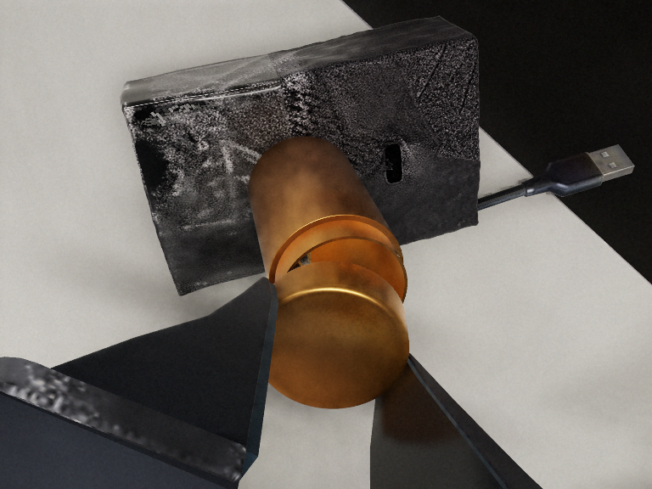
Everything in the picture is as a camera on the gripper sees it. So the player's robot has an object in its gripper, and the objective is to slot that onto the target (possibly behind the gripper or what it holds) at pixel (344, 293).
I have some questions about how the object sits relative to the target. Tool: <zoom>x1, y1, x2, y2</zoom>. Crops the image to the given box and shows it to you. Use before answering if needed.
<zoom>230, 120, 550, 440</zoom>
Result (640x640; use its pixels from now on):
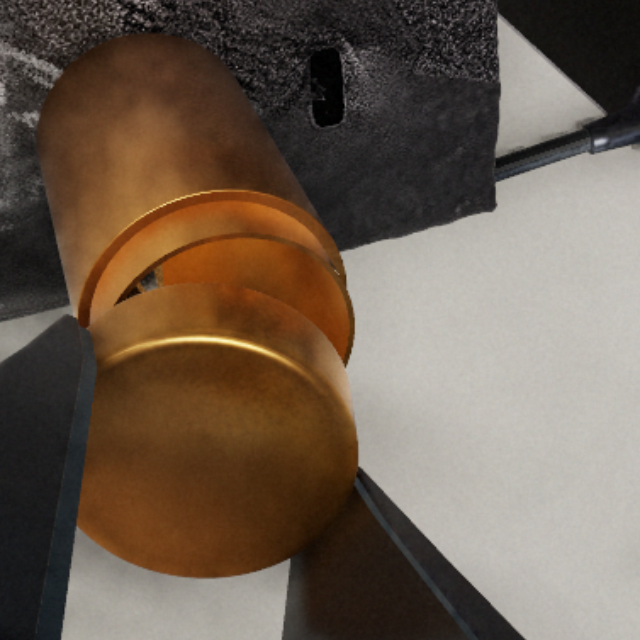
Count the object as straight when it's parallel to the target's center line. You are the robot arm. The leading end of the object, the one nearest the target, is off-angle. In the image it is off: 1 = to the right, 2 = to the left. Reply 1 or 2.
1
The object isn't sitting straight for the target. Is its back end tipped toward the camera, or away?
Toward
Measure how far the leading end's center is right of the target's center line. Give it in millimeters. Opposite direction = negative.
-5.1
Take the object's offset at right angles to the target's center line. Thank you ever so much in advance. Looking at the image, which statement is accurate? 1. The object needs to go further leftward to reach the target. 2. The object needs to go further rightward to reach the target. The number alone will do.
2
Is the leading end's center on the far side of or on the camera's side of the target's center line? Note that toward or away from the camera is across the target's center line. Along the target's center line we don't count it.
Far side
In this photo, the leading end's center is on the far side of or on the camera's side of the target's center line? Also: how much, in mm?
2.7 mm to the far side
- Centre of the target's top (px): (228, 347)
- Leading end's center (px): (203, 408)
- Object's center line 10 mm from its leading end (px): (201, 464)
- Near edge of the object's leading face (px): (160, 286)
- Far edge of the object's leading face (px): (242, 518)
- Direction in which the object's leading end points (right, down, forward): [0.03, -0.49, 0.87]
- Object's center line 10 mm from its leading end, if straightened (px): (223, 464)
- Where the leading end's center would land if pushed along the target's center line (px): (194, 380)
